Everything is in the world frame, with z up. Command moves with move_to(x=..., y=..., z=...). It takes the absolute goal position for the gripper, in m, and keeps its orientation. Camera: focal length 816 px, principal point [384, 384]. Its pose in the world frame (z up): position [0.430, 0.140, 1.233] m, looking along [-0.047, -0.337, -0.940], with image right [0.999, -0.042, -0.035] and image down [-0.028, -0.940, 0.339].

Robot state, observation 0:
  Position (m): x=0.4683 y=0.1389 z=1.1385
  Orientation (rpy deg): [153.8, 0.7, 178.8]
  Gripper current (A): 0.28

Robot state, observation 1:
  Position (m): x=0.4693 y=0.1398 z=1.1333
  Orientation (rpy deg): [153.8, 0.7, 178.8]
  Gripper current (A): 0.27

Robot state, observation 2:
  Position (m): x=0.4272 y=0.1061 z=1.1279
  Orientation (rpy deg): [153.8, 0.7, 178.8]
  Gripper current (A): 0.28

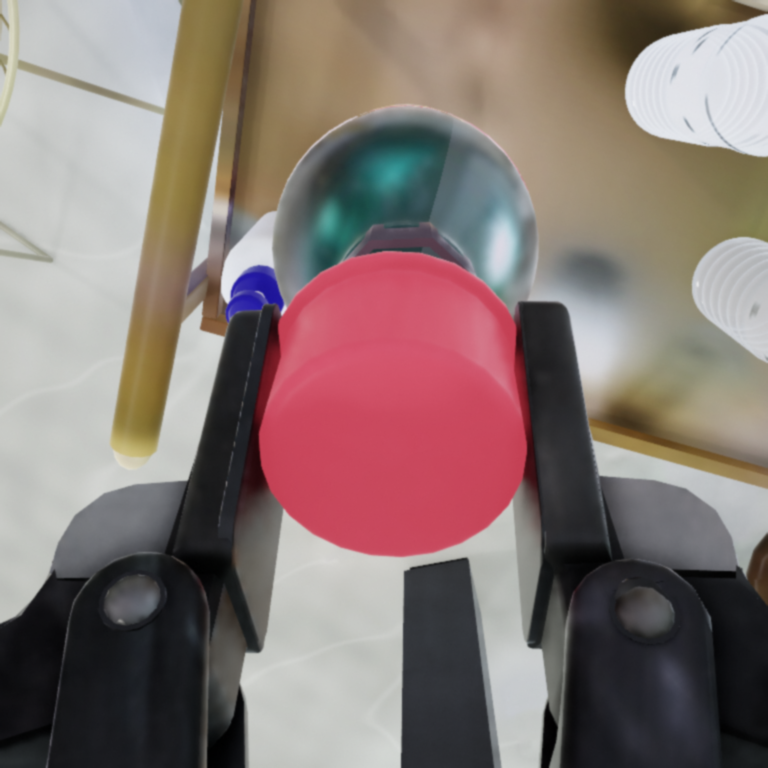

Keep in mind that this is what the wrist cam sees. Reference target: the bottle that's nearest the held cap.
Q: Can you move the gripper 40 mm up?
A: move_to(x=0.4272, y=0.1061, z=1.1679)
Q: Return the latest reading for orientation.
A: [153.8, 0.7, 178.8]
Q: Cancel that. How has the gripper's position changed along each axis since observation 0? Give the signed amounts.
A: x=-0.0411 y=-0.0328 z=-0.0106
